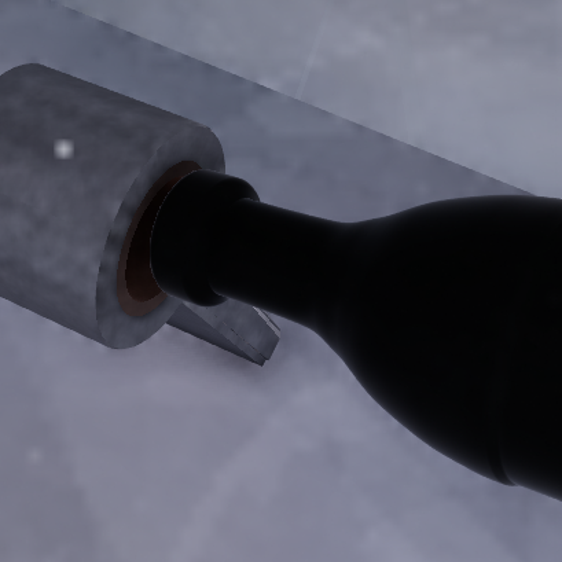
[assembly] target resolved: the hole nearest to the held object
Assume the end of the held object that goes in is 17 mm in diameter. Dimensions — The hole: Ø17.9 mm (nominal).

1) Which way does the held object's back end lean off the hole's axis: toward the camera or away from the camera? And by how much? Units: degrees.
toward, 9°

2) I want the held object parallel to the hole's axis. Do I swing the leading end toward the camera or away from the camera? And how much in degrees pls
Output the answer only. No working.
toward, 9°

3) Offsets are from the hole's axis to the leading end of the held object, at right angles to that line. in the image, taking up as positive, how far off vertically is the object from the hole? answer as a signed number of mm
+2 mm

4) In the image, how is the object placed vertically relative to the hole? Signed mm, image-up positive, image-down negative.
+2 mm

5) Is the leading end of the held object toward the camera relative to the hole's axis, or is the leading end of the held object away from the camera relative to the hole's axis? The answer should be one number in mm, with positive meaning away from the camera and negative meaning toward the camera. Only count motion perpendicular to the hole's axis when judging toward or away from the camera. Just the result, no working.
-4

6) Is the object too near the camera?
Yes

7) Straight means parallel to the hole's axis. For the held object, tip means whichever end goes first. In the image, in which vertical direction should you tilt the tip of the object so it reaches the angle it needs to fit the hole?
Up

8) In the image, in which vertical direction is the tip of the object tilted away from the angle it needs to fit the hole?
Down

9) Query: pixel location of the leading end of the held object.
(185, 231)

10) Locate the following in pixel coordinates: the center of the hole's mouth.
(163, 239)

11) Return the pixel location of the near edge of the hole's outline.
(136, 228)

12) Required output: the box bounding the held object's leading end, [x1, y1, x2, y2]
[144, 167, 223, 294]

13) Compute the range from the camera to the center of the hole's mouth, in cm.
20.3 cm

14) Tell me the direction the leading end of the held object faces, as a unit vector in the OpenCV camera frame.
[-0.75, -0.27, 0.61]

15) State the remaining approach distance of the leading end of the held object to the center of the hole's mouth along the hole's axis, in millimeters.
4 mm

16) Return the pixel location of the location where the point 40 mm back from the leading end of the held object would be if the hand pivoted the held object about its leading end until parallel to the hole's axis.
(476, 351)

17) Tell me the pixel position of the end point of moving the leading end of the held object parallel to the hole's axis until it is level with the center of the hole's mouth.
(157, 220)
